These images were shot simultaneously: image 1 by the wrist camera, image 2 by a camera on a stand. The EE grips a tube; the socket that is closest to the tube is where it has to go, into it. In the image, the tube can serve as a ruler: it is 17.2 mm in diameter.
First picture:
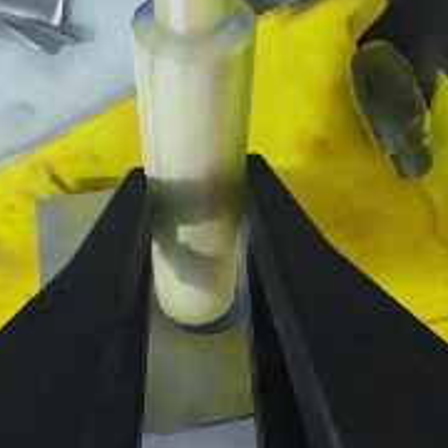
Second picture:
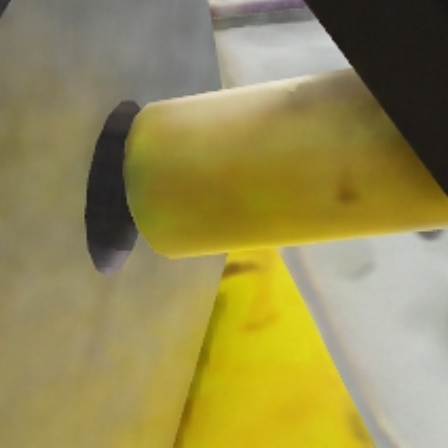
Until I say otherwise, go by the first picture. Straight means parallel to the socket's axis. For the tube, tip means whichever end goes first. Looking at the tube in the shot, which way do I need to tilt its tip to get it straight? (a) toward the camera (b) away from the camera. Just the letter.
a
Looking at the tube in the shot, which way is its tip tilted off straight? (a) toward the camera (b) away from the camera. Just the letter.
b
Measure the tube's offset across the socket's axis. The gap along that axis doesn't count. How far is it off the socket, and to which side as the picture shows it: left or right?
2.1 mm to the left
